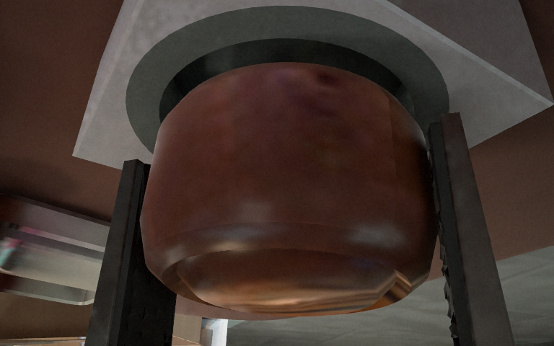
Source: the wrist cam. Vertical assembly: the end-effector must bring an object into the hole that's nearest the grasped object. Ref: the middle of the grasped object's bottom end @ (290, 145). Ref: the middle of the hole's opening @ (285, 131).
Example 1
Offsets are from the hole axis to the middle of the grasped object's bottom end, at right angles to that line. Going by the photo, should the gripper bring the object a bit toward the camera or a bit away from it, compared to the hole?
A bit away from the camera, 1.9 mm.

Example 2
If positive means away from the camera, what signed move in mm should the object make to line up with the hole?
+1.9 mm

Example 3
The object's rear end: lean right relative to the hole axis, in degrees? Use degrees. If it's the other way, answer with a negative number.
-1
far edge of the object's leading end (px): (288, 197)
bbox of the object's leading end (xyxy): [169, 60, 414, 197]
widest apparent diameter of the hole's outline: 256 px
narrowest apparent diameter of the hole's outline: 150 px
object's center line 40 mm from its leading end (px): (285, 295)
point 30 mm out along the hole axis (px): (283, 233)
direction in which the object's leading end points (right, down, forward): [0.04, -0.87, 0.49]
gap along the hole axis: 5.6 mm
